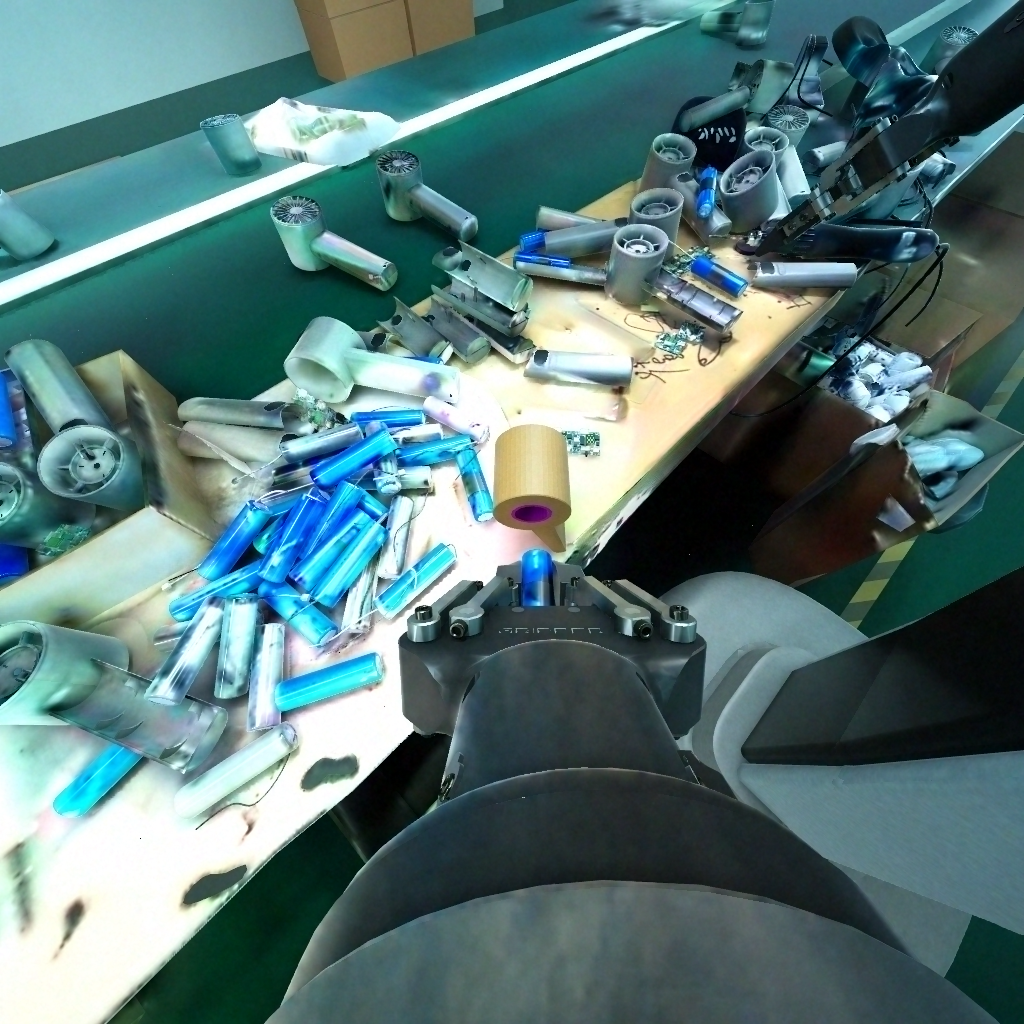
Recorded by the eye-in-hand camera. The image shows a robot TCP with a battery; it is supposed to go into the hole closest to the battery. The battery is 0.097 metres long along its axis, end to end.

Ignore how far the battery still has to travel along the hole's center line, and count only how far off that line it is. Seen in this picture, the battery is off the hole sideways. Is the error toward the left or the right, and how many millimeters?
Toward the right, 2.4 mm

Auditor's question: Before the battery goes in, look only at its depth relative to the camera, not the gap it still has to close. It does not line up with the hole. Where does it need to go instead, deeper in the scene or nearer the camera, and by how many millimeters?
Nearer the camera, 3.2 mm

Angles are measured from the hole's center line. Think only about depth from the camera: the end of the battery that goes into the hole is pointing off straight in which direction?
Away from the camera

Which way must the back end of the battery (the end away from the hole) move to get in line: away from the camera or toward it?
Away from the camera
